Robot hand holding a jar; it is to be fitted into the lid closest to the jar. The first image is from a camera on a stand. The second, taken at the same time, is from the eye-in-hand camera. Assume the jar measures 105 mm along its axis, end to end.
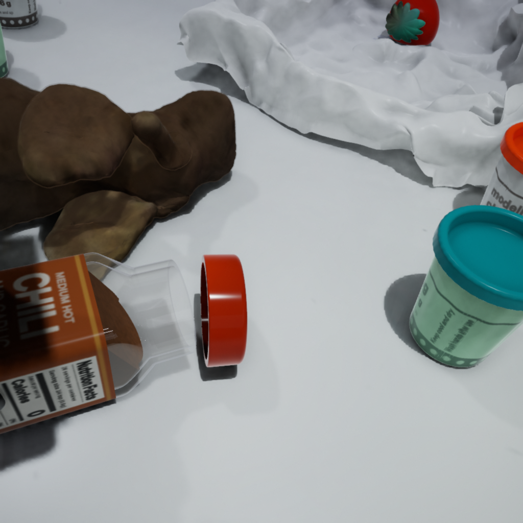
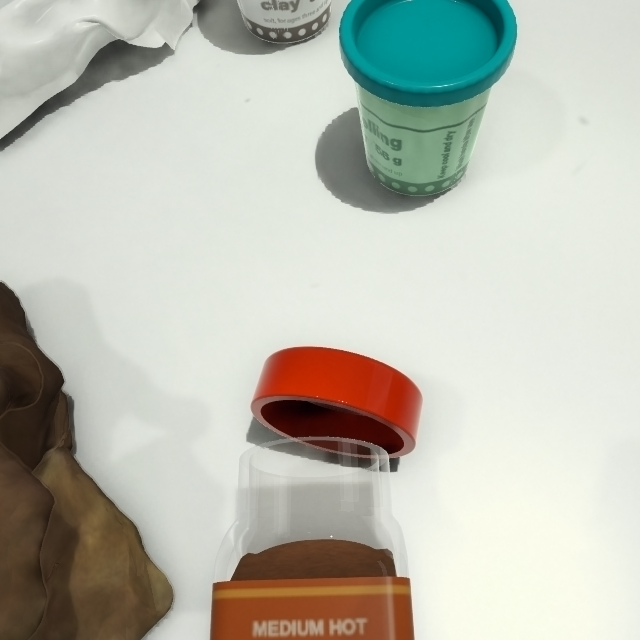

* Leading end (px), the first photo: [181, 305]
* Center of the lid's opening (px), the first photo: [204, 310]
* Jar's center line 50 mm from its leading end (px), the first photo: [45, 340]
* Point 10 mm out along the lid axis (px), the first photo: [178, 311]
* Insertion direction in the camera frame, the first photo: [0.98, -0.03, 0.18]
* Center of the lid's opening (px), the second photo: [331, 428]
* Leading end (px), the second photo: [313, 459]
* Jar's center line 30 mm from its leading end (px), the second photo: [315, 585]
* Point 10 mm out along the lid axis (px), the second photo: [322, 465]
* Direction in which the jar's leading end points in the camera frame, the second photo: [-0.02, -0.89, 0.46]
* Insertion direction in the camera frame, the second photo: [0.24, -0.87, 0.42]
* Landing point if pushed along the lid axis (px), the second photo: [322, 426]
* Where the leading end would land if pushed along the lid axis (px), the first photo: [204, 304]

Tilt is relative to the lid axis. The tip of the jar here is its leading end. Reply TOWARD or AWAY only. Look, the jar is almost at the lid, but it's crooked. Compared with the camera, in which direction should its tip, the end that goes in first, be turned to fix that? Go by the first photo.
TOWARD

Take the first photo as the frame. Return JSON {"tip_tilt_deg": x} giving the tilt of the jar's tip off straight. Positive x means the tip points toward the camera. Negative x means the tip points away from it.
{"tip_tilt_deg": -10}

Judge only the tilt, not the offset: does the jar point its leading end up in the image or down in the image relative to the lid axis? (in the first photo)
Up

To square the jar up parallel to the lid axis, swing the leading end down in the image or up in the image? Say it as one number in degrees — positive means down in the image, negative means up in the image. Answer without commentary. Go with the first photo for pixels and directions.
11

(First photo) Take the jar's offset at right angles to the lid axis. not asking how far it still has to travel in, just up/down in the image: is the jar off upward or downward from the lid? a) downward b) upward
b

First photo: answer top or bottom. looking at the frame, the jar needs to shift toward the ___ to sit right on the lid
bottom

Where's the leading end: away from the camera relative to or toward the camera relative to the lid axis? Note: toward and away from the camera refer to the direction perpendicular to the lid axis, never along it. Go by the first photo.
Away

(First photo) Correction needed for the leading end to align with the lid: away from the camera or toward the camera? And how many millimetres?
Toward, 1 mm
